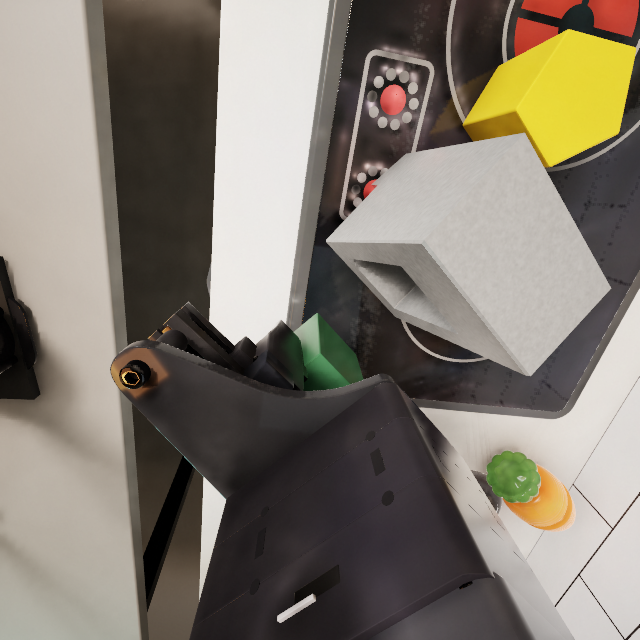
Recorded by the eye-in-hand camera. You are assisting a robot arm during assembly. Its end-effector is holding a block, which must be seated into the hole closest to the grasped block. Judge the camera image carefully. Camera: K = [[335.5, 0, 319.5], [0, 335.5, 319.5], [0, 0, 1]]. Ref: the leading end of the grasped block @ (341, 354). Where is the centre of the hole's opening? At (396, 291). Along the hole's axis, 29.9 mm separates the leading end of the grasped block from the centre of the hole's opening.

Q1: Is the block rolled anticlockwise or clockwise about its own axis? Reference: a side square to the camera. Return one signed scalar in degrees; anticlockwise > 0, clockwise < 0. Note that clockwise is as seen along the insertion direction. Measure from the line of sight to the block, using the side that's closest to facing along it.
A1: -24

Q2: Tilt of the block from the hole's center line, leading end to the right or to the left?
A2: Right

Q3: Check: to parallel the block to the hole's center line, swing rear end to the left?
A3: No

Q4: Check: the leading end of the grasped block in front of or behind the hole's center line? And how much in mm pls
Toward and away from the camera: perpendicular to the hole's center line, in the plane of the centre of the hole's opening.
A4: Behind, 3.4 mm

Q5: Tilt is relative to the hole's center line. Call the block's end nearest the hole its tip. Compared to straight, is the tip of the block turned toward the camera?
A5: Yes

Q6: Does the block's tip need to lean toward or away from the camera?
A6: It needs to lean away from the camera.

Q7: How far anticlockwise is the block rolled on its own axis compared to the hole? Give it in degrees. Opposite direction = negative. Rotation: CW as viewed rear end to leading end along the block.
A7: 4

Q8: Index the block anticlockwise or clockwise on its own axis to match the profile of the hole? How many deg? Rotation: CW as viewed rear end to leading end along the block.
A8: Clockwise, 4°
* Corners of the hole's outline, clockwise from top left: (348, 258), (401, 266), (458, 334), (394, 308)
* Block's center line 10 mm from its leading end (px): (320, 370)
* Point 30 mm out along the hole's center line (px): (339, 352)
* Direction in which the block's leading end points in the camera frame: [0.76, -0.62, -0.20]
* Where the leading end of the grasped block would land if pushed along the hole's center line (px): (397, 294)
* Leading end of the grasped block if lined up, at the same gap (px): (340, 352)
